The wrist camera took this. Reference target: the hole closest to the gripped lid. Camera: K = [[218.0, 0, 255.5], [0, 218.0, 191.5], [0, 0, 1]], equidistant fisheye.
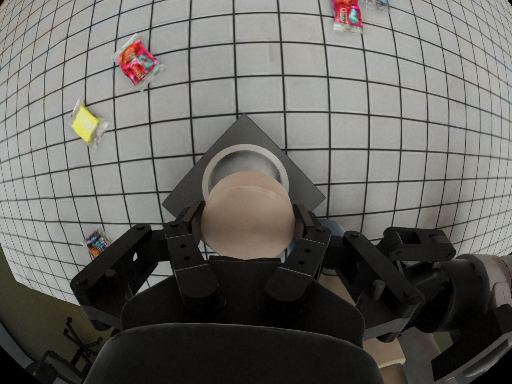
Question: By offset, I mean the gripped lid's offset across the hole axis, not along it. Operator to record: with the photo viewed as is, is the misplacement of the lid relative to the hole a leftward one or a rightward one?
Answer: Rightward

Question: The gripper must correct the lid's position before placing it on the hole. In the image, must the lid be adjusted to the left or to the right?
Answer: To the left

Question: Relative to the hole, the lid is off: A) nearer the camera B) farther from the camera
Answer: B

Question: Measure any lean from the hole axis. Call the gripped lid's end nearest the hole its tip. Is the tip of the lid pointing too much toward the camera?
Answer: Yes

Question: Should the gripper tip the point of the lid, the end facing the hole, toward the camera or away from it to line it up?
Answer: Away from it

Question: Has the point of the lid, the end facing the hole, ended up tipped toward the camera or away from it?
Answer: Toward the camera
